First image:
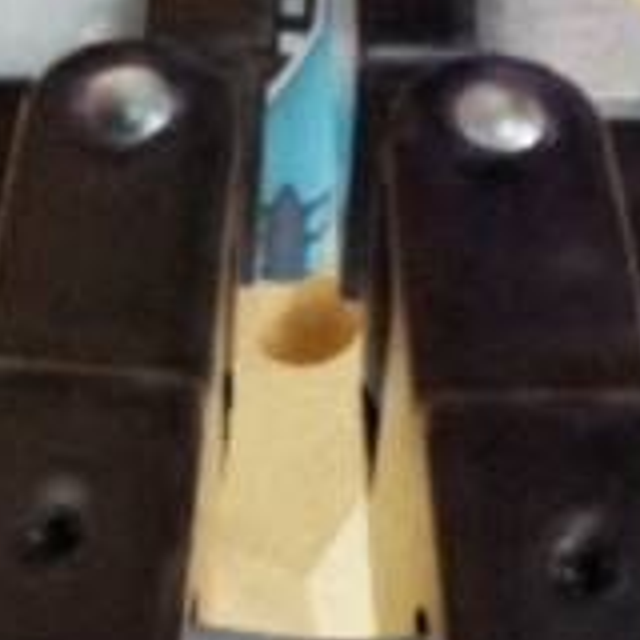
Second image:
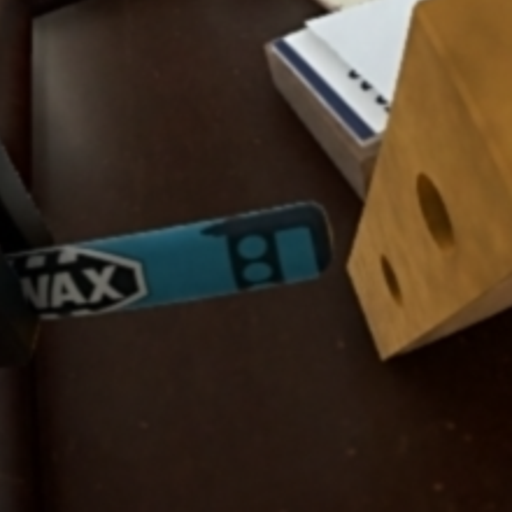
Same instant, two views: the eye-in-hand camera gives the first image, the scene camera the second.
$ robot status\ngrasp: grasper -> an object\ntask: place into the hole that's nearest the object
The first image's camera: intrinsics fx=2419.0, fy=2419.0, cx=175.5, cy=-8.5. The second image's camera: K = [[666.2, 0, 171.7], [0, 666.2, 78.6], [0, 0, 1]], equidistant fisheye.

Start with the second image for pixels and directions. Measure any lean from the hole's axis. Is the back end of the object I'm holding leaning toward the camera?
No.

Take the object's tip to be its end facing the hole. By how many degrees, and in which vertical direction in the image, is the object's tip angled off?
9° down

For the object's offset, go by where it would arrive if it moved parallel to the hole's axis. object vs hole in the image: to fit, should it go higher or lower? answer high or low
low

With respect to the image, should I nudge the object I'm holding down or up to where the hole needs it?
down

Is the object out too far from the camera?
No

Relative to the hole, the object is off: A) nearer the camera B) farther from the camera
A

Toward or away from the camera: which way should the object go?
Away from the camera
